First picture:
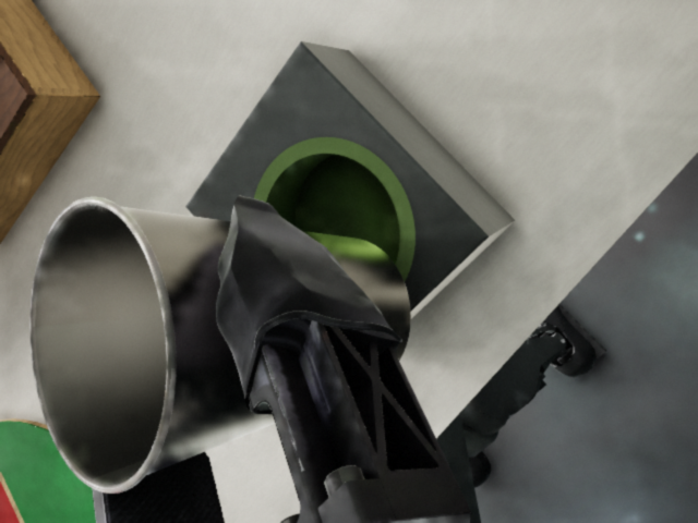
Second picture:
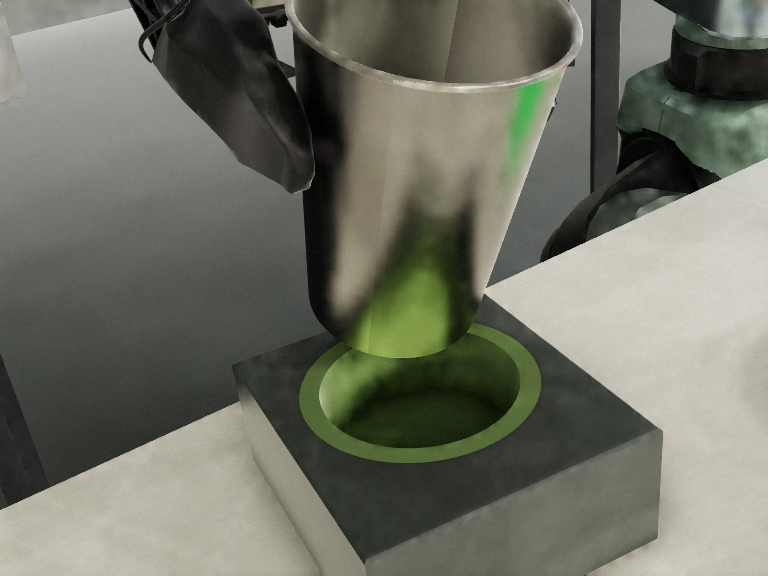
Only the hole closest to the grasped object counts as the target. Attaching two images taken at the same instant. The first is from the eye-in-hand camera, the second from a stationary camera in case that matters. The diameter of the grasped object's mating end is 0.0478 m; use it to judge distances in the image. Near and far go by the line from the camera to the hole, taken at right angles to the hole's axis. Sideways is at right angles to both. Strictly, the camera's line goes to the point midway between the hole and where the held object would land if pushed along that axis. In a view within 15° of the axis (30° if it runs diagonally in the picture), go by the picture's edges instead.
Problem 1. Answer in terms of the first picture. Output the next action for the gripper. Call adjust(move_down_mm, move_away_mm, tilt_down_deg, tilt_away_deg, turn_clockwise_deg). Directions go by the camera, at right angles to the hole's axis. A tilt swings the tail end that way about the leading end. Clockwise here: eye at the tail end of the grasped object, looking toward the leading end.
adjust(-25.7, 2.4, 14, -10, 0)
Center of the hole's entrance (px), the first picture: (328, 231)
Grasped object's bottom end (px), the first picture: (353, 311)
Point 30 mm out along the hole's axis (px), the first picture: (275, 249)
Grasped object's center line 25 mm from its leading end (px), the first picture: (292, 319)
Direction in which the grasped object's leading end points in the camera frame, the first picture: [0.67, -0.02, 0.74]
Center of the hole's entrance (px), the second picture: (418, 382)
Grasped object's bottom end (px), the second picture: (392, 298)
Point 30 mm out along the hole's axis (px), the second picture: (407, 276)
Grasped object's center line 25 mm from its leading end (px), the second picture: (403, 224)
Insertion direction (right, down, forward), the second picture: [0.11, 0.86, 0.49]
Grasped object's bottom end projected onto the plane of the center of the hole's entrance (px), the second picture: (396, 329)
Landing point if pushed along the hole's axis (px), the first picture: (367, 303)
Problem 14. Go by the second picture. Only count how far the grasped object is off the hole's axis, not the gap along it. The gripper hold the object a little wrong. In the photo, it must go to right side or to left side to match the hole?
Right side
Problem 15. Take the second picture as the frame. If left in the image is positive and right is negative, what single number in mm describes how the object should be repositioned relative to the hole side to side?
-4 mm
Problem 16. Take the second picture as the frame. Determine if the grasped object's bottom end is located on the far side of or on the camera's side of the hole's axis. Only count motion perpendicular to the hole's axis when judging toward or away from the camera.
Far side
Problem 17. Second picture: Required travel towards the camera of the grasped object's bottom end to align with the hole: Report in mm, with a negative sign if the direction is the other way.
25
